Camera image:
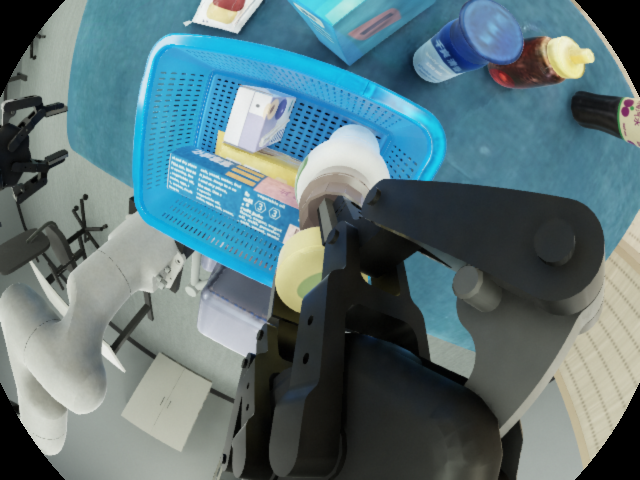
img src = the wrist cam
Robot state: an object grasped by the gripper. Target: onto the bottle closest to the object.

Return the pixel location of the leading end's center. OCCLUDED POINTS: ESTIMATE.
(320, 262)
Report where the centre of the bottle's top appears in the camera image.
(332, 224)
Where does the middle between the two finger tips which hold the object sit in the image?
(315, 251)
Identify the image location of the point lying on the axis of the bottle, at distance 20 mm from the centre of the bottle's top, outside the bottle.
(326, 246)
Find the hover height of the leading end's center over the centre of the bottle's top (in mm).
10.7
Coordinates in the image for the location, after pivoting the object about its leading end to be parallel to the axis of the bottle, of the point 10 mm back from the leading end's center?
(316, 275)
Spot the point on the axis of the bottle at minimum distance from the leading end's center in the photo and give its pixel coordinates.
(329, 235)
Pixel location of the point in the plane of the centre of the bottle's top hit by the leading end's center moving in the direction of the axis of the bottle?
(323, 250)
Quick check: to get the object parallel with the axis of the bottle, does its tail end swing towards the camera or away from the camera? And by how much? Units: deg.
4° away
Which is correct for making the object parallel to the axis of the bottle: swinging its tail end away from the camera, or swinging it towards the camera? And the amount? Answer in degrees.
4° away
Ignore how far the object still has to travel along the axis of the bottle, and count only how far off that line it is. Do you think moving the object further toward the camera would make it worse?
No
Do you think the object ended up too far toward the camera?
No
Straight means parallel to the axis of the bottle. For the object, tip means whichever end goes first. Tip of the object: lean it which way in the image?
Right
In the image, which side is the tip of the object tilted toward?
Left
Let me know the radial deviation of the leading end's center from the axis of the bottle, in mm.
16.2
